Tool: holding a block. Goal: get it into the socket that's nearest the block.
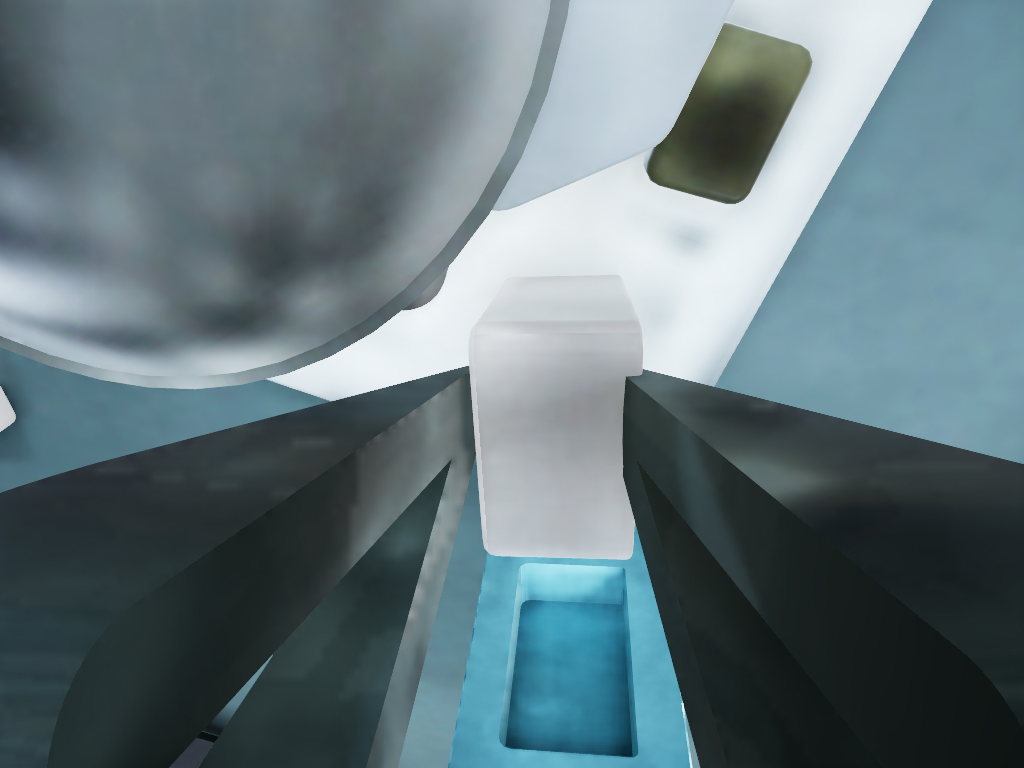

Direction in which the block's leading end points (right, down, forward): [0.04, 0.92, 0.39]
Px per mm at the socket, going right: 5.0
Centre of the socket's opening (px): [570, 645]
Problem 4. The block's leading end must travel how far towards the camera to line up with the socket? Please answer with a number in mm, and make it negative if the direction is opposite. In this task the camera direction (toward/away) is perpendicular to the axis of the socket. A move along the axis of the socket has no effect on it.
0.4
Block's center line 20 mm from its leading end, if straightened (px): [559, 393]
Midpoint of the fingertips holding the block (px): [552, 386]
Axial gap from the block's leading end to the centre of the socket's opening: 38.3 mm
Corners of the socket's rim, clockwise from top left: [519, 562], [625, 567], [638, 757], [497, 747]
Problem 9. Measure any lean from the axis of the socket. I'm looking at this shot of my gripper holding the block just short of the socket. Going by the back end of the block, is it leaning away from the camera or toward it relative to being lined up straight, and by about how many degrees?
Away from the camera, 6°
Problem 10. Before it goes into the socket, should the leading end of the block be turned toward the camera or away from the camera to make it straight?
away
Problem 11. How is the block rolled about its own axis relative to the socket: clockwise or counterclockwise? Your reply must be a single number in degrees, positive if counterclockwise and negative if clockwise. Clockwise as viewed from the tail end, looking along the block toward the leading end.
1
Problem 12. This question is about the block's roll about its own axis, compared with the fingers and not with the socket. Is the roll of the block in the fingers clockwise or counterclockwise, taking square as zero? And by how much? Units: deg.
1° clockwise
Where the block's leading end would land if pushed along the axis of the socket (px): [561, 643]
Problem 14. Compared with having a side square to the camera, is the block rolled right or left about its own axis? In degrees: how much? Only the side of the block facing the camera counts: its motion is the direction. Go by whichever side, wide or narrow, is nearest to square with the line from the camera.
2° left
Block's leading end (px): [560, 492]
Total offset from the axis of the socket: 1.8 mm
